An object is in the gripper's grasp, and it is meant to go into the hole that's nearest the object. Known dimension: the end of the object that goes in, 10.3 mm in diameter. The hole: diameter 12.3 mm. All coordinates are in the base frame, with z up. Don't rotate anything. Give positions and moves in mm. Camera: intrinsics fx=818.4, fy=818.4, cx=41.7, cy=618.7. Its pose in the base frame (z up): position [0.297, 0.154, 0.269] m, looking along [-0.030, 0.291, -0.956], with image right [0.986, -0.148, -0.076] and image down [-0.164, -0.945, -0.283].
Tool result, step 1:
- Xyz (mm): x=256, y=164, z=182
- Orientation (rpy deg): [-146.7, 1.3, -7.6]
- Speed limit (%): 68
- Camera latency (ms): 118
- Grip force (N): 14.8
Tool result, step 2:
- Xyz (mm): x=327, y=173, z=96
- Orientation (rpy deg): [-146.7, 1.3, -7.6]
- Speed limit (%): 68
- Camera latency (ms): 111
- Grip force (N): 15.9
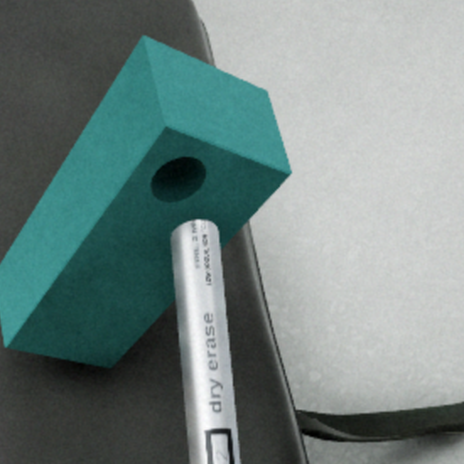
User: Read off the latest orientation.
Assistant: [-146.7, 1.3, -7.6]

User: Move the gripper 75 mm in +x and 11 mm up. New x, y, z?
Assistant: x=402, y=173, z=107
